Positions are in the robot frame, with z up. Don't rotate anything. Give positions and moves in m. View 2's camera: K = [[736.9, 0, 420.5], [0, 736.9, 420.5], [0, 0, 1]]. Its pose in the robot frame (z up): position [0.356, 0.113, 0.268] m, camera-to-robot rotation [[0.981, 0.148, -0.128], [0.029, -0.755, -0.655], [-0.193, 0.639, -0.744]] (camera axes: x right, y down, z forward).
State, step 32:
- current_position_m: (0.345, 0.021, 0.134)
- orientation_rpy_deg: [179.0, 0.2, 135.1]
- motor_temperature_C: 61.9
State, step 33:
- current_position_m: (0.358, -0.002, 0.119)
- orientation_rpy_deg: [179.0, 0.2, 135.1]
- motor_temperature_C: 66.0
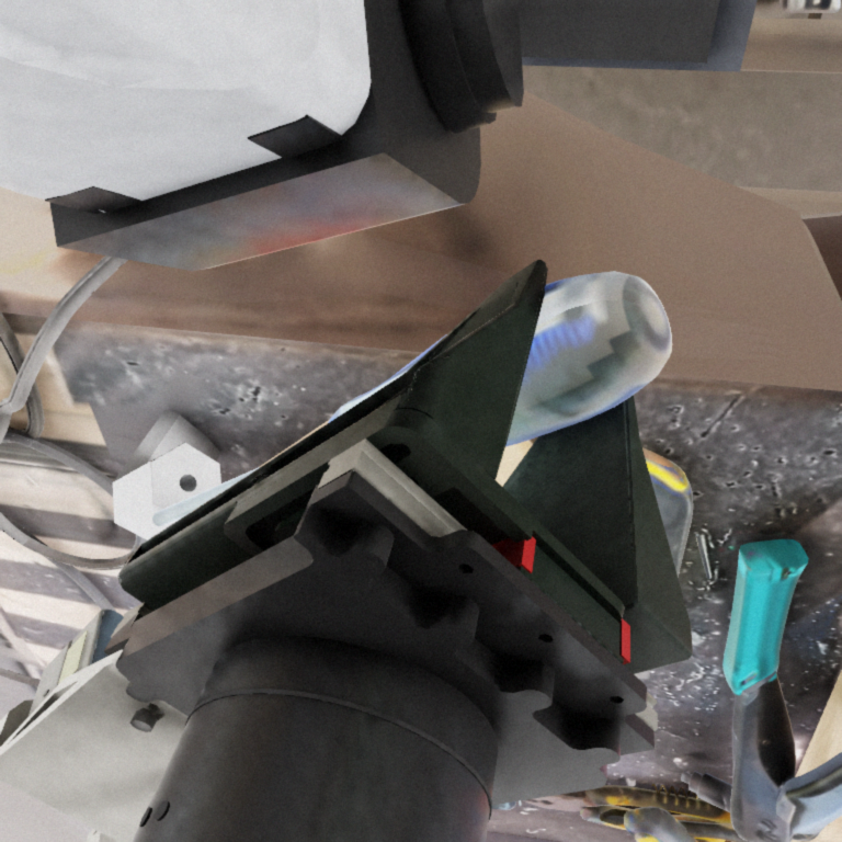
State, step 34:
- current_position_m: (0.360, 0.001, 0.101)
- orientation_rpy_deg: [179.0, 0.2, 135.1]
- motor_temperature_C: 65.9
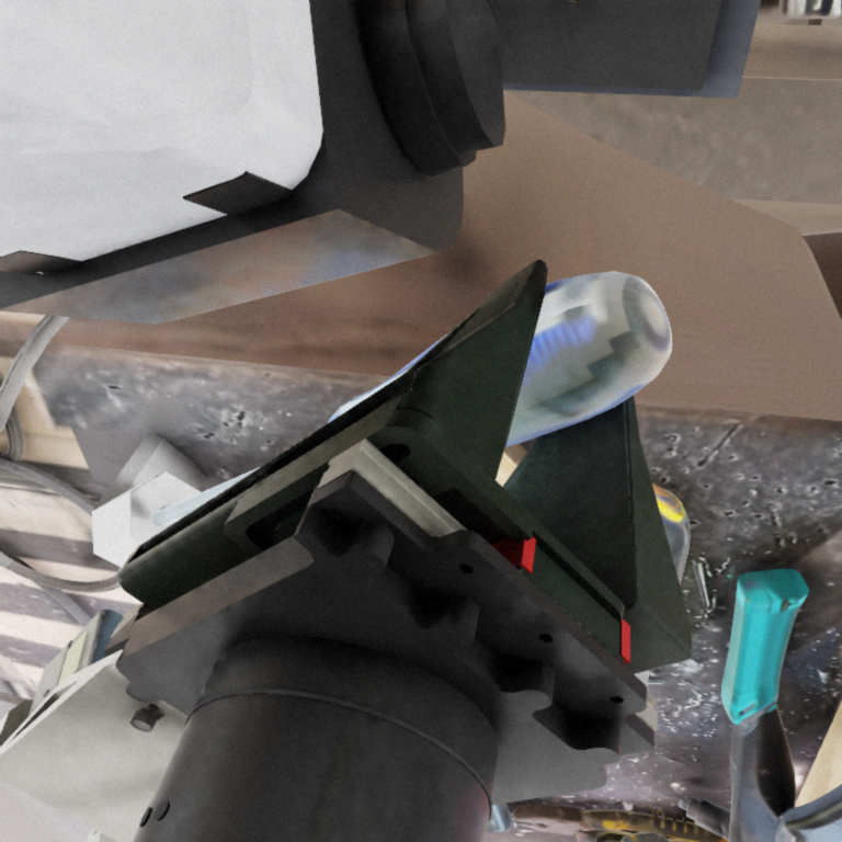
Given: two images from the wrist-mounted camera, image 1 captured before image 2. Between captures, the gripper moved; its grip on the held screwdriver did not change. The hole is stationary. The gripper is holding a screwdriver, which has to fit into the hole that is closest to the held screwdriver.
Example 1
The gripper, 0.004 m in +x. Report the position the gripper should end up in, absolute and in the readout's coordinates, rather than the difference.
(0.364, 0.001, 0.101)
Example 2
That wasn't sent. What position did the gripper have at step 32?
(0.345, 0.021, 0.134)
